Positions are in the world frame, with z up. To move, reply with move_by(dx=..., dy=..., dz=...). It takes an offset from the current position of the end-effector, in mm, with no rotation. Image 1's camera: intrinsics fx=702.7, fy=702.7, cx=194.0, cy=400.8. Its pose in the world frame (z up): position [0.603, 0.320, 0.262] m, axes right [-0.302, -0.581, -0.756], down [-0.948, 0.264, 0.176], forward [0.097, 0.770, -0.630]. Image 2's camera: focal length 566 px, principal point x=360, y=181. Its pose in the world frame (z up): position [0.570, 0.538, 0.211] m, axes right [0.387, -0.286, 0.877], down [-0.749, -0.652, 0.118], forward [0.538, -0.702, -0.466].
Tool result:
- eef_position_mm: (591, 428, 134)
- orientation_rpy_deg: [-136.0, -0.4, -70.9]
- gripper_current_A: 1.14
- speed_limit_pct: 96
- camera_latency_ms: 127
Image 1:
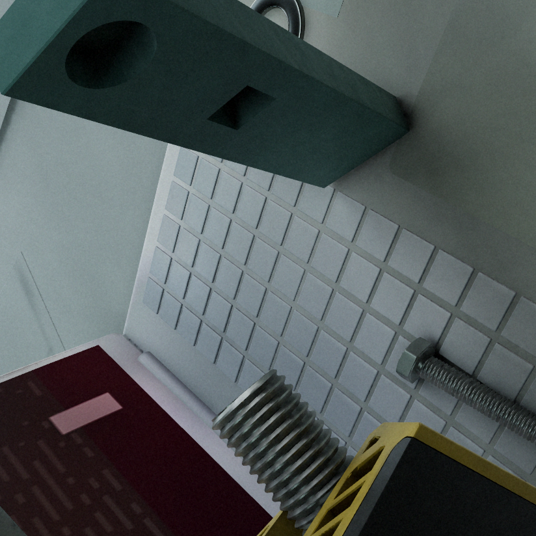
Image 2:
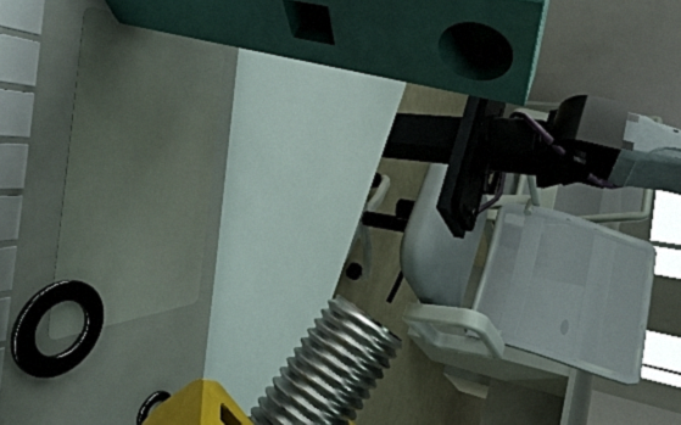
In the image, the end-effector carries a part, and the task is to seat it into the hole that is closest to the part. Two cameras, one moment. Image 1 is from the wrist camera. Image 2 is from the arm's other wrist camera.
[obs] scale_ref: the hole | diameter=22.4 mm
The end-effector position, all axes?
(591, 428, 134)
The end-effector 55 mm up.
move_by(dx=0, dy=0, dz=55)
